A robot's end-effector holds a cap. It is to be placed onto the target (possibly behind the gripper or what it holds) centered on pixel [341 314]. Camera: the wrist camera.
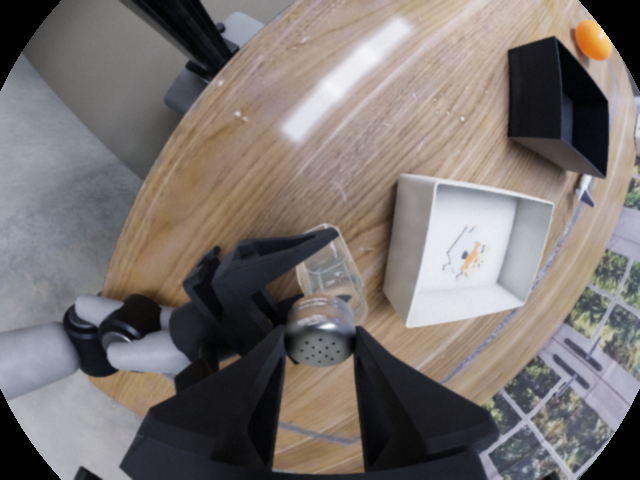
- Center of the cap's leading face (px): (320, 319)
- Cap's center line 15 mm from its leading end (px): (320, 341)
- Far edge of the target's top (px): (345, 334)
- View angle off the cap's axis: 44°
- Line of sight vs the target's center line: 38°
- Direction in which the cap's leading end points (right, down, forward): [0.01, -0.43, 0.90]
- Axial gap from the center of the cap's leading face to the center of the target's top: 5.6 mm
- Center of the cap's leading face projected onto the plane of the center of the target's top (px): (319, 313)
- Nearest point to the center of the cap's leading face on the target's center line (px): (343, 320)

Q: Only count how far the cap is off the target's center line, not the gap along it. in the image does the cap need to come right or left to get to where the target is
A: right

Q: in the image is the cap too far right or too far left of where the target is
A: too far left

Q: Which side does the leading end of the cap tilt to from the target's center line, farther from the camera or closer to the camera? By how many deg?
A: 5° closer

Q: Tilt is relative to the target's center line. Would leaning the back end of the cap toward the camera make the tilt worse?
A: No

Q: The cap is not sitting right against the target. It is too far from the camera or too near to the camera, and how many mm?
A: Too near to the camera, by 4.2 mm.

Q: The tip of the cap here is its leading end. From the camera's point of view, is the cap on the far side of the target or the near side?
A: The near side

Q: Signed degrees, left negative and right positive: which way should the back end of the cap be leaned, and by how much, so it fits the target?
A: +8°

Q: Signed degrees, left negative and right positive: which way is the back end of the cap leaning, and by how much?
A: -8°
